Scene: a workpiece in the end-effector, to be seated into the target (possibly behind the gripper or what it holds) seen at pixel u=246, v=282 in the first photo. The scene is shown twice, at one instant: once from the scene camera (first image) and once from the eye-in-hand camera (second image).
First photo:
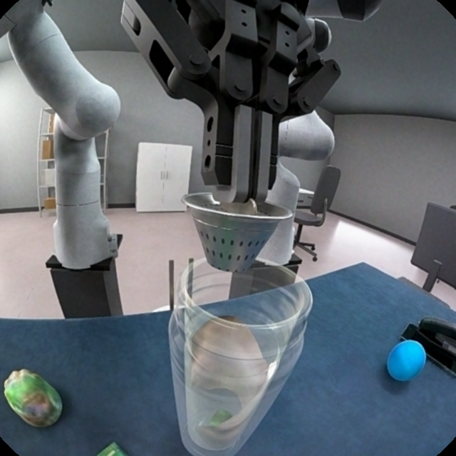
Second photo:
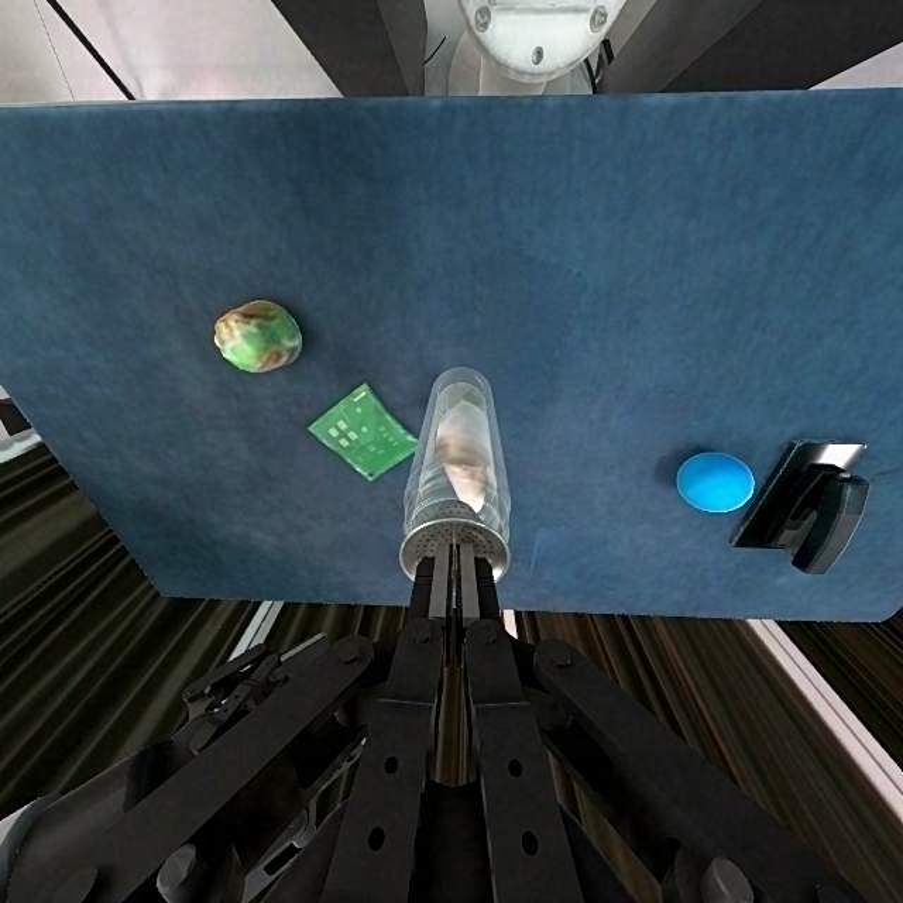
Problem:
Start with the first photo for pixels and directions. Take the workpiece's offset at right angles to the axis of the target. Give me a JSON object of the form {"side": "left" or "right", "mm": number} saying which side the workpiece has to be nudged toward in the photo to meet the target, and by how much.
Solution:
{"side": "right", "mm": 8.8}
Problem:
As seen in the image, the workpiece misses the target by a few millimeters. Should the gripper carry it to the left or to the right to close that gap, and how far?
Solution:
To the right, 8.8 mm
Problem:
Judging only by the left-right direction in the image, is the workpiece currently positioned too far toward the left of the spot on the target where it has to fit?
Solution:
Yes
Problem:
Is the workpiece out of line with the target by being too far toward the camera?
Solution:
No
